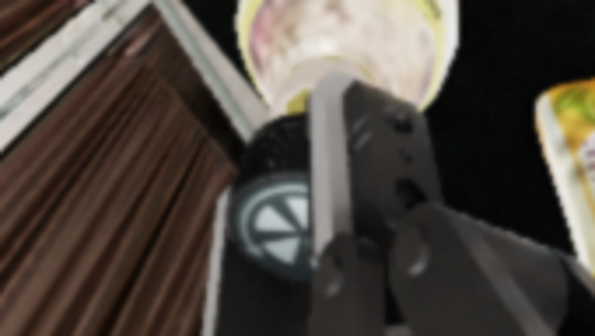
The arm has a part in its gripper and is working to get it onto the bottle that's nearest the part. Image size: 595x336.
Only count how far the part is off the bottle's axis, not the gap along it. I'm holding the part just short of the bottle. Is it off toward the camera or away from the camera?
It's off away from the camera.
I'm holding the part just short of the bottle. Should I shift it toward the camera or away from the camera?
I should shift it toward the camera.
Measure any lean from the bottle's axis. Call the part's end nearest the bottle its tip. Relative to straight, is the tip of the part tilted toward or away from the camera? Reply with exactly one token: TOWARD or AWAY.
TOWARD
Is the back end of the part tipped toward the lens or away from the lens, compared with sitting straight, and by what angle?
Away from the lens, 9°
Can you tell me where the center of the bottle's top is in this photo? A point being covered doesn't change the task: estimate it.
[323, 131]
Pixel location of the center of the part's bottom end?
[317, 170]
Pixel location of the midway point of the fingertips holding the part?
[311, 172]
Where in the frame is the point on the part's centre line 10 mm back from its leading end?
[309, 208]
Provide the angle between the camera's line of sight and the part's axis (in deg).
46
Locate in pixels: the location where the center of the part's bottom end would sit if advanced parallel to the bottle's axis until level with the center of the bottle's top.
[323, 141]
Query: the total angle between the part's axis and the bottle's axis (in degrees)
9
